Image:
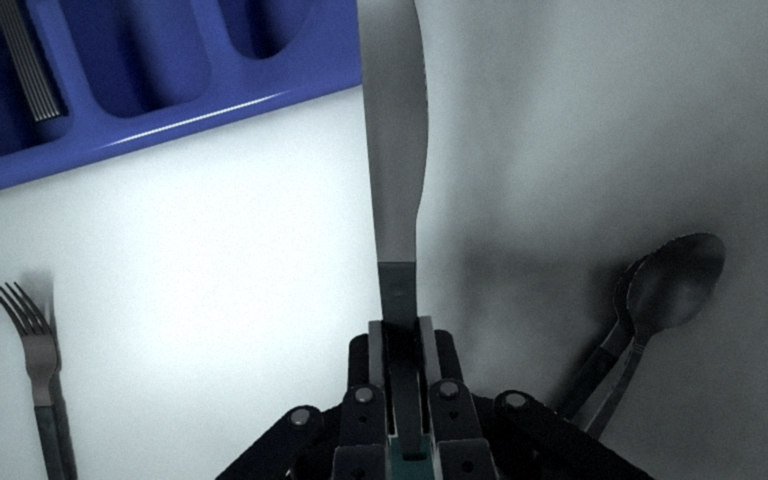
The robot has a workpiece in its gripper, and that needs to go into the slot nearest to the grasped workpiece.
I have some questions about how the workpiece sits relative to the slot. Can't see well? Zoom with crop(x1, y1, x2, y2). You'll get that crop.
crop(370, 380, 470, 480)
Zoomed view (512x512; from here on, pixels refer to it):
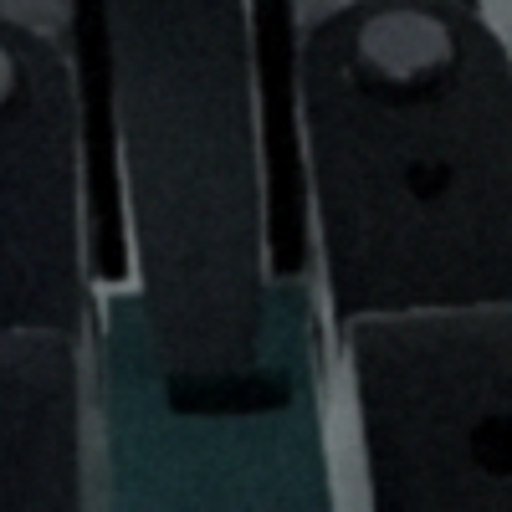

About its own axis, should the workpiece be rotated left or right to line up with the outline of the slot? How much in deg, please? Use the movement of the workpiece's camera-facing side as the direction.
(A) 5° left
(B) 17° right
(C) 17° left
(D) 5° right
D

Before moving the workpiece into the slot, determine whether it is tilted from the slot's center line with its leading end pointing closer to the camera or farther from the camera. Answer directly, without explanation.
Closer

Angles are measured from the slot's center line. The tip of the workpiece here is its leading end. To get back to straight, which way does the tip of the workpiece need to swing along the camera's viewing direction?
Away from the camera

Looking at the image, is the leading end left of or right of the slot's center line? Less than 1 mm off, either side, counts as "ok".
Left

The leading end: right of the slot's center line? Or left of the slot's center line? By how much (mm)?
Left, 1.8 mm

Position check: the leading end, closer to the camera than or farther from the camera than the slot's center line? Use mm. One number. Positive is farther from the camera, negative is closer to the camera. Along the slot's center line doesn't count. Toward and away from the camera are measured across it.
0.4

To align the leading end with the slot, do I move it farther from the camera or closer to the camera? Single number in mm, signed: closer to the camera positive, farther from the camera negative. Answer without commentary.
0.4
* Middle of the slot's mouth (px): [227, 391]
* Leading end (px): [206, 363]
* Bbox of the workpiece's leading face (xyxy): [154, 342, 258, 382]
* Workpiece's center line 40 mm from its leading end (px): [188, 87]
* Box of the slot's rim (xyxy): [164, 364, 291, 416]
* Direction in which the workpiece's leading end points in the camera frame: [0.07, 0.82, 0.57]
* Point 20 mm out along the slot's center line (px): [222, 296]
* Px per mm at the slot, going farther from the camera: 10.9
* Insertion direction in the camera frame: [0.07, 0.72, 0.69]
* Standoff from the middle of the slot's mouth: 5.4 mm
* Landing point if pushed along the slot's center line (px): [208, 387]
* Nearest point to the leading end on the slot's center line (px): [226, 366]
